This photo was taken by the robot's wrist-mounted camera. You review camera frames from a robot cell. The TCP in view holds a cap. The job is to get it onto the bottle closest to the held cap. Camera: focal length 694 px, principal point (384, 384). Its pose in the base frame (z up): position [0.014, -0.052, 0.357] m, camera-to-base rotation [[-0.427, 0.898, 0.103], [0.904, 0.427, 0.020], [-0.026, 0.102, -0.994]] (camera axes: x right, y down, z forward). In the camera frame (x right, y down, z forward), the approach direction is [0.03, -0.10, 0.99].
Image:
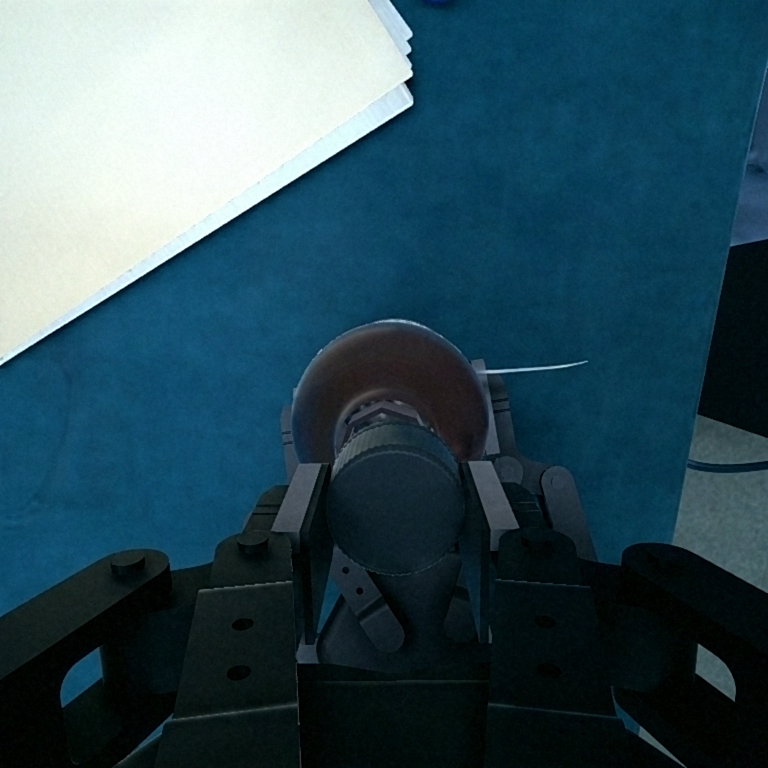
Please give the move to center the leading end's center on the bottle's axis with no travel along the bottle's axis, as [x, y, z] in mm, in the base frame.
[-1.7, -3.7, 0.0]

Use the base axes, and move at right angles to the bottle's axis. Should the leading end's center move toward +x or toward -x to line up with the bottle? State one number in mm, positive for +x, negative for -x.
-1.7

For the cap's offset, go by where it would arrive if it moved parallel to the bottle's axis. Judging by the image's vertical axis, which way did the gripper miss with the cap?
Down

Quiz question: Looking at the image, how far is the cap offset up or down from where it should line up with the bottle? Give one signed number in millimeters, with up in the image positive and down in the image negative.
-3.1 mm

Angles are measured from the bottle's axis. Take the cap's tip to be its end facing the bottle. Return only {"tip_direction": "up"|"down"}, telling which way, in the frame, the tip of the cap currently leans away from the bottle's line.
{"tip_direction": "up"}

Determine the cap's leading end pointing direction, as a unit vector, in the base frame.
[-0.11, -0.05, -0.99]

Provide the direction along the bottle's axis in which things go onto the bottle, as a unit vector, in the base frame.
[0.00, 0.00, -1.00]

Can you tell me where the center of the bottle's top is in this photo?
(385, 454)

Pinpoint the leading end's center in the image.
(395, 480)

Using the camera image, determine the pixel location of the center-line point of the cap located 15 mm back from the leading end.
(395, 506)

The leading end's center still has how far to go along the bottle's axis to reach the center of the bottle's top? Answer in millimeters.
Hard to tell from nearly end-on: about 0 to 17 mm. A side view would settle it.

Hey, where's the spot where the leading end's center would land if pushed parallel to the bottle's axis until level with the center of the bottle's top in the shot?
(396, 467)

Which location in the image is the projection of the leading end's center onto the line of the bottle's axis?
(384, 467)
